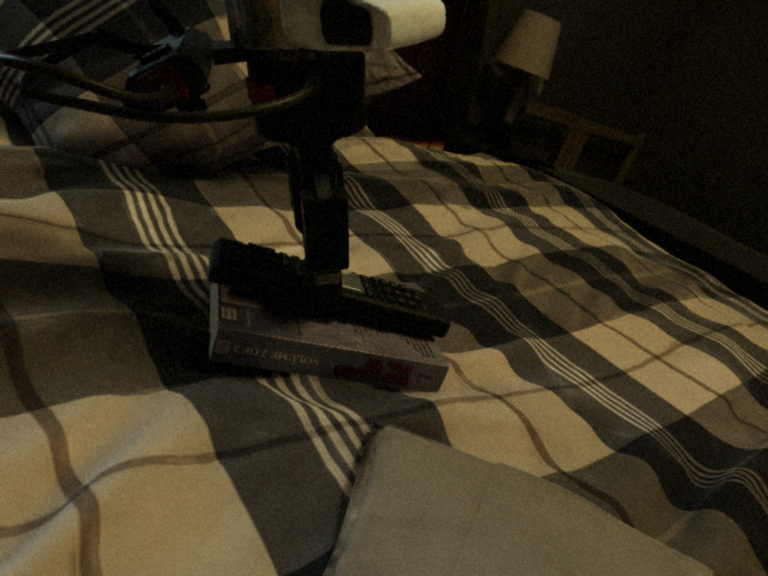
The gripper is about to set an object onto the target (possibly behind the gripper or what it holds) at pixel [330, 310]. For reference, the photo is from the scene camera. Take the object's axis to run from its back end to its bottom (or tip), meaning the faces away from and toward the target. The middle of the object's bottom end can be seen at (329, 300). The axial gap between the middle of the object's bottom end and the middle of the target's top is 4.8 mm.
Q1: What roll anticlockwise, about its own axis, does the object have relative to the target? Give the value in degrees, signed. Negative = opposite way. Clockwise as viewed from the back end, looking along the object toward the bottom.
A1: -2

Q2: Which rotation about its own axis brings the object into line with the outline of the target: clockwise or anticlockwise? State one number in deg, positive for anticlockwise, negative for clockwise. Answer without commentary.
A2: 2

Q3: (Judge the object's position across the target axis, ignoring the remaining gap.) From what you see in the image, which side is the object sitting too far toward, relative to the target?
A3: The left

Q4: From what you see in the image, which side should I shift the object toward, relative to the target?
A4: The right

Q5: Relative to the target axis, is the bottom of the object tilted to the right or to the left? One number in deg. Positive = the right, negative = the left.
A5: -2

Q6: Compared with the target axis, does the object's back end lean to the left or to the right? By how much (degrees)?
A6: 2° right

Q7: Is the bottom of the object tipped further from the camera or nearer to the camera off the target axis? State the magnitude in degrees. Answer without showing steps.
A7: 0°

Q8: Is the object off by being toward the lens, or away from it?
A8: Away from the lens, 6.7 mm.
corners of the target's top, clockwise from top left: (217, 257), (411, 298), (450, 367), (217, 327)
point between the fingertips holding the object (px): (324, 294)
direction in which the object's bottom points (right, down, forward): [-0.36, 0.85, 0.37]
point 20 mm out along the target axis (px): (338, 288)
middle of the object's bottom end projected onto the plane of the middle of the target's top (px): (327, 305)
